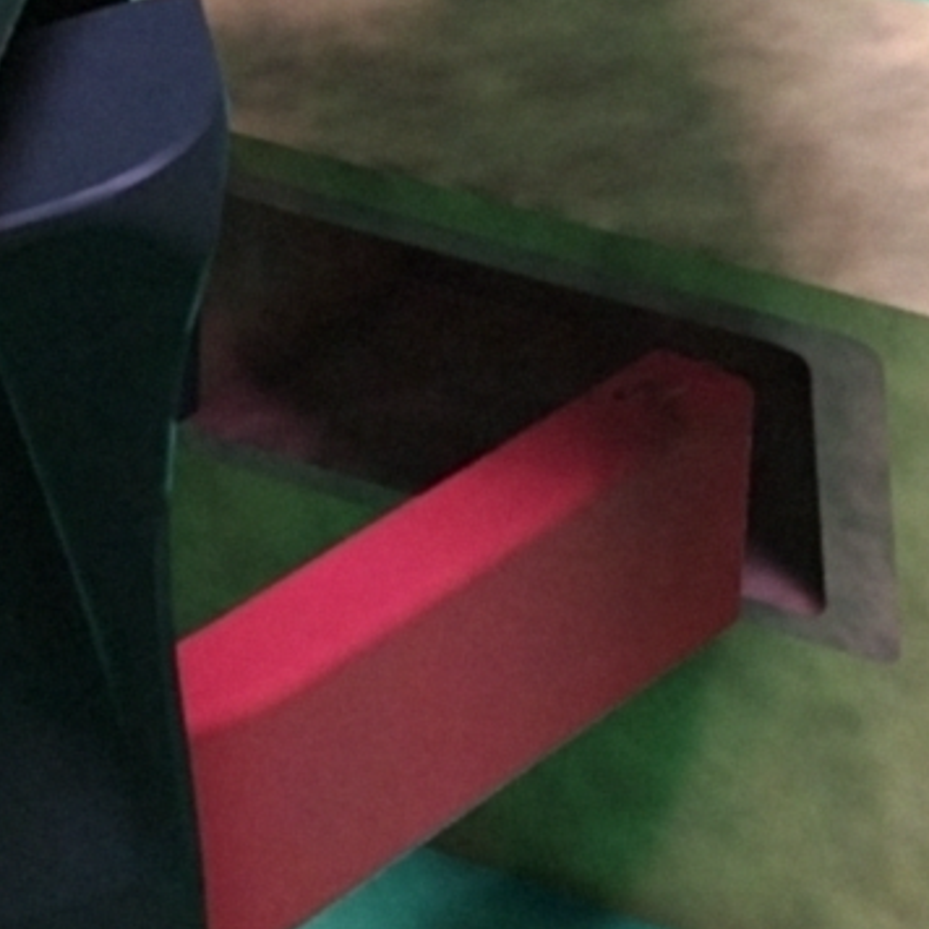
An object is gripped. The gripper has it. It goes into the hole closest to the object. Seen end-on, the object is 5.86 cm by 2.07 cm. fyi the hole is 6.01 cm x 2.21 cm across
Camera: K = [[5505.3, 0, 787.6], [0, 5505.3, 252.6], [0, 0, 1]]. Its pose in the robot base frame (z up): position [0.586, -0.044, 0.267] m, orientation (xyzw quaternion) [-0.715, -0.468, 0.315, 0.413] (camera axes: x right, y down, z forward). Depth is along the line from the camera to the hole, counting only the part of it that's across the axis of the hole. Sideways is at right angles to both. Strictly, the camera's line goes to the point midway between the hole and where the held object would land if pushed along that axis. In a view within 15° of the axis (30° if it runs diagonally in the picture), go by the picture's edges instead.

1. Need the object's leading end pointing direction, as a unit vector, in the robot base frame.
[-0.57, 0.82, -0.08]
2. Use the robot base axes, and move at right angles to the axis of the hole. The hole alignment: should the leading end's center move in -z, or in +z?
-z
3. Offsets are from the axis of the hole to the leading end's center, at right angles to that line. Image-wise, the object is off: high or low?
High
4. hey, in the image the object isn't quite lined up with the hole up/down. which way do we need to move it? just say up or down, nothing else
down
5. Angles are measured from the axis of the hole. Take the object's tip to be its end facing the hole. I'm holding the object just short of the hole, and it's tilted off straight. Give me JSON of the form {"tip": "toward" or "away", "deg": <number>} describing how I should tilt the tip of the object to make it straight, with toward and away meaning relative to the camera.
{"tip": "toward", "deg": 3}
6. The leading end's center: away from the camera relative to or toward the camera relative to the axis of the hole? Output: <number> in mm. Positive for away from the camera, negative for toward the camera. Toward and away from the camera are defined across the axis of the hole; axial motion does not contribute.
+1
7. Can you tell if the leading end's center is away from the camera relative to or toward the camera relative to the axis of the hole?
Away
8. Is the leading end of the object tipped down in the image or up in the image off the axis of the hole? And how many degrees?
Down, 3 degrees
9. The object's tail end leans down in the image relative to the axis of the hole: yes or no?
No
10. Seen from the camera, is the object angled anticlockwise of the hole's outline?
No
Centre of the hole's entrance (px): x=483, y=391
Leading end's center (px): x=422, y=379
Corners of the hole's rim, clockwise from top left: x=156, y=174, x=809, y=352, x=827, y=620, x=188, y=427
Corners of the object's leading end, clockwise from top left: x=117, y=142, x=757, y=380, x=741, y=628, x=115, y=379
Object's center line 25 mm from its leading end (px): x=206, y=508
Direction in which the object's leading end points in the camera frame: [0.56, -0.34, 0.76]
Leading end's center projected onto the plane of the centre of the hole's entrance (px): x=451, y=359
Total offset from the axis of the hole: 3 mm
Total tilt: 5 degrees
